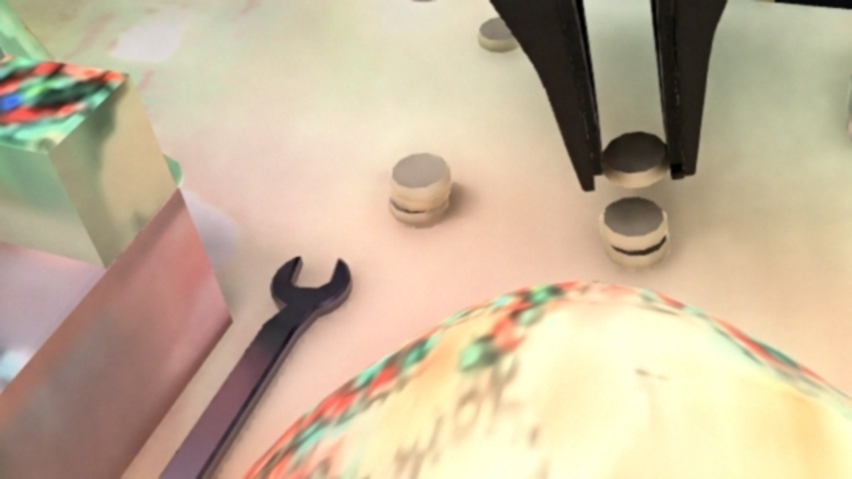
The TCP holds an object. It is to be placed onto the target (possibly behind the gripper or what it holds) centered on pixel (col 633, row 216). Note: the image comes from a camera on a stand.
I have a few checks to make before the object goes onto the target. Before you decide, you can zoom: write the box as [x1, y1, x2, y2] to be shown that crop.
[550, 100, 710, 260]
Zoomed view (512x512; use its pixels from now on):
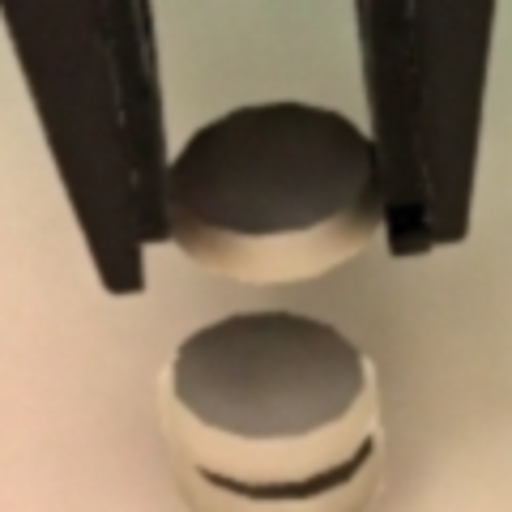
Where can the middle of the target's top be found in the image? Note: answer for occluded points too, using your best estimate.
(267, 374)
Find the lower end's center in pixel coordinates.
(277, 212)
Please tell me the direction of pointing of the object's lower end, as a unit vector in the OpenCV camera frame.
[0.24, 0.67, 0.70]
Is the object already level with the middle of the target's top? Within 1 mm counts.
no
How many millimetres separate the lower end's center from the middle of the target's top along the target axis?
13 mm
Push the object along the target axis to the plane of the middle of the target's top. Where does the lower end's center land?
(275, 339)
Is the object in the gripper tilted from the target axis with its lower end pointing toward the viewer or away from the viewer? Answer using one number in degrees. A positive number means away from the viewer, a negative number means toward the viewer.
4
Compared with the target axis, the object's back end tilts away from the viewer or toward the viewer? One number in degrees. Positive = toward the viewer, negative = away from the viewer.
4
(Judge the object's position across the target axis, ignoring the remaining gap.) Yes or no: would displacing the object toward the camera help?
Yes
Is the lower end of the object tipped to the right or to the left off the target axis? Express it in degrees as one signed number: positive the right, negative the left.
5
